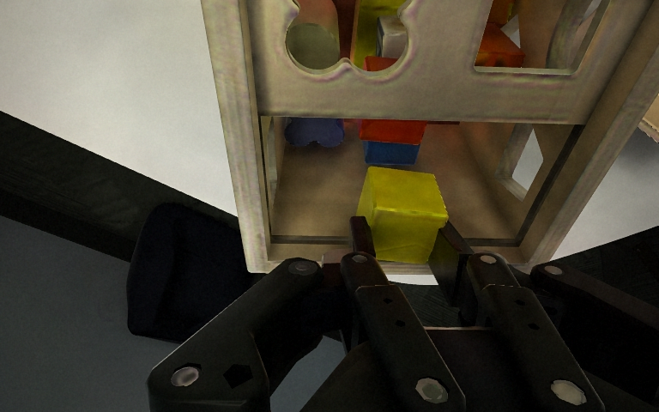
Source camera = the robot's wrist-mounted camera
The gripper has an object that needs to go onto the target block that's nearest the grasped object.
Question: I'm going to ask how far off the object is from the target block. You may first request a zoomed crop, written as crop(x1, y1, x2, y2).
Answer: crop(270, 60, 480, 270)
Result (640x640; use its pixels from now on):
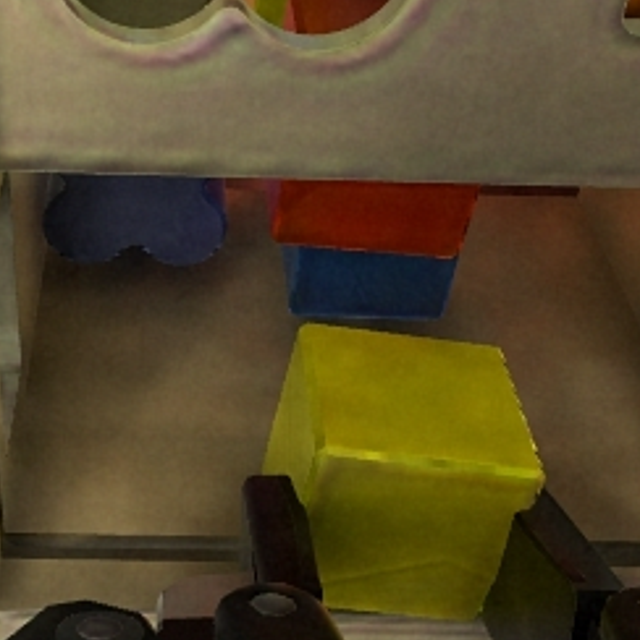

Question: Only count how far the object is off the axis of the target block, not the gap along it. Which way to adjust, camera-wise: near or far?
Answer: Far.

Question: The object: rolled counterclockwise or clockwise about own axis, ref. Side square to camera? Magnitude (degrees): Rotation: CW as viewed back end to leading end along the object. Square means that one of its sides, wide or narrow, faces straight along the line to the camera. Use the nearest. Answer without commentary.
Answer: clockwise, 23.4°

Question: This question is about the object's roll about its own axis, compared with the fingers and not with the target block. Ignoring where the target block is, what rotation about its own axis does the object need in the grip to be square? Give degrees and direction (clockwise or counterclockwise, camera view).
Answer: 6.9° counterclockwise

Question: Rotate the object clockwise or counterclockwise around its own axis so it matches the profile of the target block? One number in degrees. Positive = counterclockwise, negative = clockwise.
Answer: 5.7

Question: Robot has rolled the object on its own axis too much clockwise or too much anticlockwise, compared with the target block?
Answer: clockwise

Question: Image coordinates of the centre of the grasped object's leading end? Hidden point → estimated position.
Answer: [376, 410]

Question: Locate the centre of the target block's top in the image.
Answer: [379, 254]

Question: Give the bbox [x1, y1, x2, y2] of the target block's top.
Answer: [288, 178, 478, 324]

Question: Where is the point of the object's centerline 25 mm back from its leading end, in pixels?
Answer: [399, 529]

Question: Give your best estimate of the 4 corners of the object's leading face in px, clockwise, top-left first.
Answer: [300, 318], [505, 344], [443, 491], [258, 471]

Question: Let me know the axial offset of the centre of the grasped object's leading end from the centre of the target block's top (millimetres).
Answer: 44.5 mm

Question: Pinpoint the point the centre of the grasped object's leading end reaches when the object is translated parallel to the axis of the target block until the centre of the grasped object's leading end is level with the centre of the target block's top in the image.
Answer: [344, 250]
